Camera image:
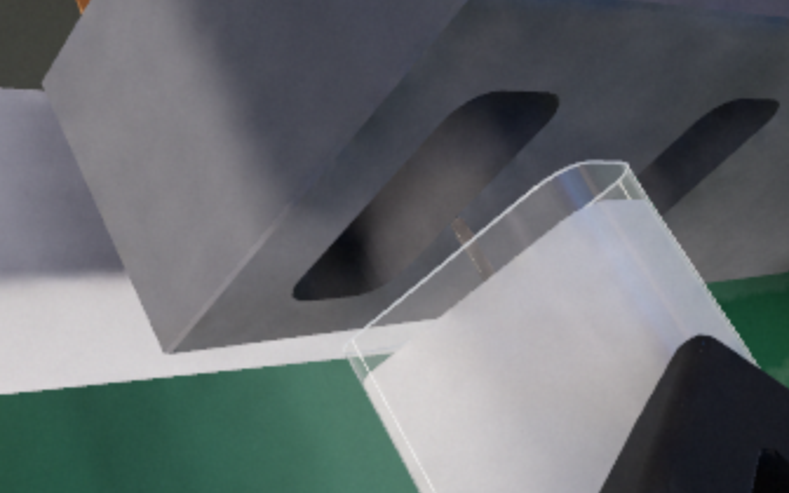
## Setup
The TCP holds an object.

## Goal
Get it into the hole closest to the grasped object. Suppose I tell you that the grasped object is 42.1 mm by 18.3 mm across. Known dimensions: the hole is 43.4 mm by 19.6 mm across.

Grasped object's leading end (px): [455, 220]
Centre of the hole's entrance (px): [421, 203]
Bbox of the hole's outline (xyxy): [292, 91, 559, 301]
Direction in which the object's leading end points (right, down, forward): [-0.45, -0.83, 0.34]
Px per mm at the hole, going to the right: 7.9
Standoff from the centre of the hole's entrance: 5 mm
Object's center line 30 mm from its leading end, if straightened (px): [577, 428]
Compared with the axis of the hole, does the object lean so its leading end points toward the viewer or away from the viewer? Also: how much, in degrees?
Toward, 4 degrees
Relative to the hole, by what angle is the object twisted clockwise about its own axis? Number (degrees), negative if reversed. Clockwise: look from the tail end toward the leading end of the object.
7
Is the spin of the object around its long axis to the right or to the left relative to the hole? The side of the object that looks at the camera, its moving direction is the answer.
Right
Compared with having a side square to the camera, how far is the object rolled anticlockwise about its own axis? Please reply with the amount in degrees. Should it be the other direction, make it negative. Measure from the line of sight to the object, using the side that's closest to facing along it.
30
